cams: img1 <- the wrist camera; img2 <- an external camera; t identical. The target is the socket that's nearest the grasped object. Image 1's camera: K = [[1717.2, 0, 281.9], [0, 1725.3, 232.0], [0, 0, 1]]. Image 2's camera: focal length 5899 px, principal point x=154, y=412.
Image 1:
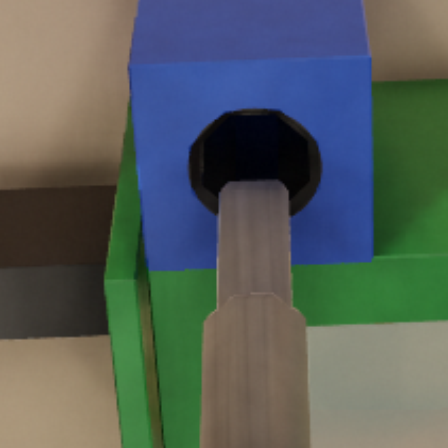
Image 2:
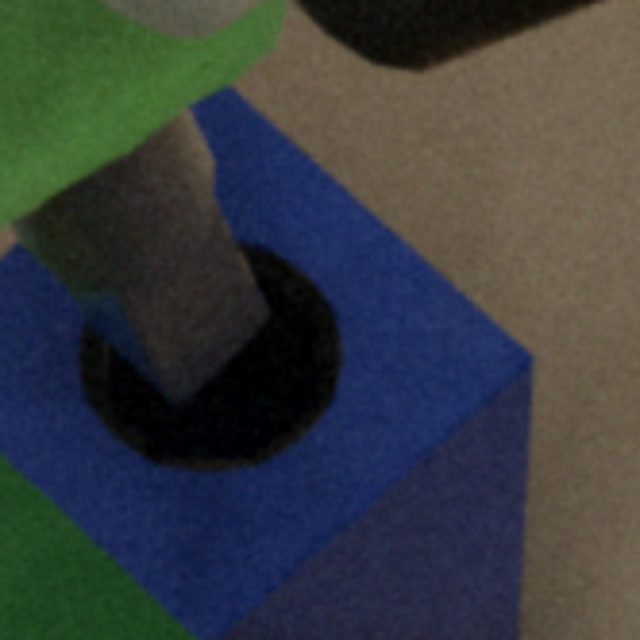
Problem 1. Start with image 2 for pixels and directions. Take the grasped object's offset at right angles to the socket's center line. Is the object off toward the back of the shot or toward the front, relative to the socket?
Toward the front
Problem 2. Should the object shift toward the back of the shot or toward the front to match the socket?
Toward the back
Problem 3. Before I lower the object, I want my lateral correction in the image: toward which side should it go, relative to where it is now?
The right.
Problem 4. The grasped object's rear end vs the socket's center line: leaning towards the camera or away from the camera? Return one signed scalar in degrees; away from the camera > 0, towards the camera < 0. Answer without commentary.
-7.5
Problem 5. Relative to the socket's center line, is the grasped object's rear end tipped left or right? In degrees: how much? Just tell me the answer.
9.2° left
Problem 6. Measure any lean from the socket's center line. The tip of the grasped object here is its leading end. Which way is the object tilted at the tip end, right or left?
Right
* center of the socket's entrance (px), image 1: x=255, y=168
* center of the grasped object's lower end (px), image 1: x=254, y=199
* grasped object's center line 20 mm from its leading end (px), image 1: x=255, y=322
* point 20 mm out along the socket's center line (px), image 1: x=255, y=257
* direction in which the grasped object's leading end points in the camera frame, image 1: [-0.02, -0.68, 0.74]
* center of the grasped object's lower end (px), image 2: x=187, y=334
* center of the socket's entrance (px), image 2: x=210, y=354
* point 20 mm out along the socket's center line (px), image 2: x=202, y=191
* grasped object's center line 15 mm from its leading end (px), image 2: x=140, y=245
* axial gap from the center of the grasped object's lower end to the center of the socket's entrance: 4 mm
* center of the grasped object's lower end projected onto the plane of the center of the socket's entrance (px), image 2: x=189, y=369
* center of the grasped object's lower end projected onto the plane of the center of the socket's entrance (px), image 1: x=254, y=180
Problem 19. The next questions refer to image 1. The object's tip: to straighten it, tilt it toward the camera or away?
Away, by 11.9°.
